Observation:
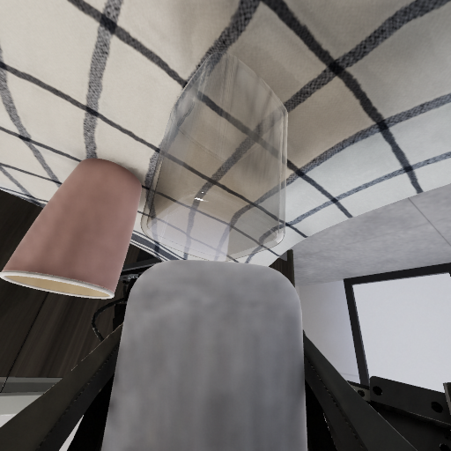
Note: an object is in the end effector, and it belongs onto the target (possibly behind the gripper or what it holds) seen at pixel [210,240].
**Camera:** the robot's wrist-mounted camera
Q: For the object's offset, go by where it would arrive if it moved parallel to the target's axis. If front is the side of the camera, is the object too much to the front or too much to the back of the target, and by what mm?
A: Too much to the front, 5.4 mm.
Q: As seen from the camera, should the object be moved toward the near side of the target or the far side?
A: far
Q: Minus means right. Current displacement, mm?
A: -4.9 mm
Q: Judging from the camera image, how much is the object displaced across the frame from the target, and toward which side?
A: 4.9 mm toward the right
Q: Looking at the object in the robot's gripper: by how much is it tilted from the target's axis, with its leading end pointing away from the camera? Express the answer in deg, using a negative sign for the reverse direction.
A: -16
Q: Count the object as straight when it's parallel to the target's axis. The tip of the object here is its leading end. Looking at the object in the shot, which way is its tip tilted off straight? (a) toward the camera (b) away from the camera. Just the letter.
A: a
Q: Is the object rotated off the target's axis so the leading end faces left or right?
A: left
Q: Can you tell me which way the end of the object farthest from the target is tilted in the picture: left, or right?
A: Right
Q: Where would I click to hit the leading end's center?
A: [218, 263]
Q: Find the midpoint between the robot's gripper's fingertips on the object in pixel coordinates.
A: [212, 334]
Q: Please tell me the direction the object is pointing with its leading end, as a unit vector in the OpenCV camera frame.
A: [0.06, -0.97, 0.21]
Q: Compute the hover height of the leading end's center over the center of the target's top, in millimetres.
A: 12.1 mm
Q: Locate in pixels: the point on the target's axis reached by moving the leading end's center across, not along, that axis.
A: [206, 265]
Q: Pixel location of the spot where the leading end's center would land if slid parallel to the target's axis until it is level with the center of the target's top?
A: [221, 237]
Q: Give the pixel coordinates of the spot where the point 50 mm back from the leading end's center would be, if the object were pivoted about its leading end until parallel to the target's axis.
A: [199, 416]
